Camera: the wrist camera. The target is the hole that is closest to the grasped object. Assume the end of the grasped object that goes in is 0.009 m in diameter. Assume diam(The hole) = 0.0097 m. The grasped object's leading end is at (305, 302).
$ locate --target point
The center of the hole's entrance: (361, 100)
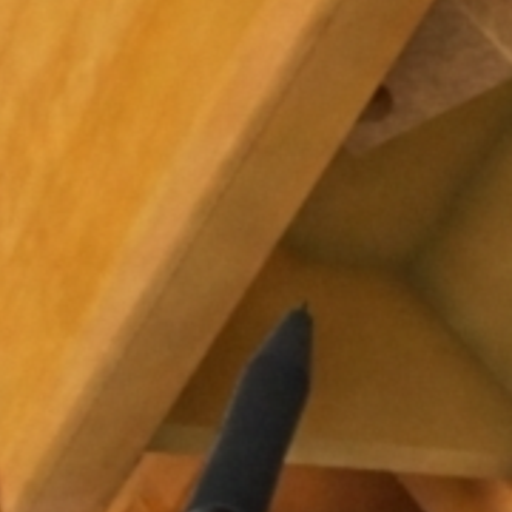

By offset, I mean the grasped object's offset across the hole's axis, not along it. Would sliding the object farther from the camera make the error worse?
No
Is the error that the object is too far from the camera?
No
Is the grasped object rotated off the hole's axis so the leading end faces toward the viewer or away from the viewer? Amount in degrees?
away, 22°
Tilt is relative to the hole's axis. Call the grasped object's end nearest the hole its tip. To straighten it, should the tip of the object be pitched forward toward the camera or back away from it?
The tip should be pitched forward toward the camera.
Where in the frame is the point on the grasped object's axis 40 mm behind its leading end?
(244, 481)
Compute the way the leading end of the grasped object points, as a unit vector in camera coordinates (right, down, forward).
[0.23, -0.60, 0.76]
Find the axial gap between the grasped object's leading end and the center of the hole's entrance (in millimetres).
40 mm
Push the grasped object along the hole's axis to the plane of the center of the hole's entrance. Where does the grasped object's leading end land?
(364, 83)
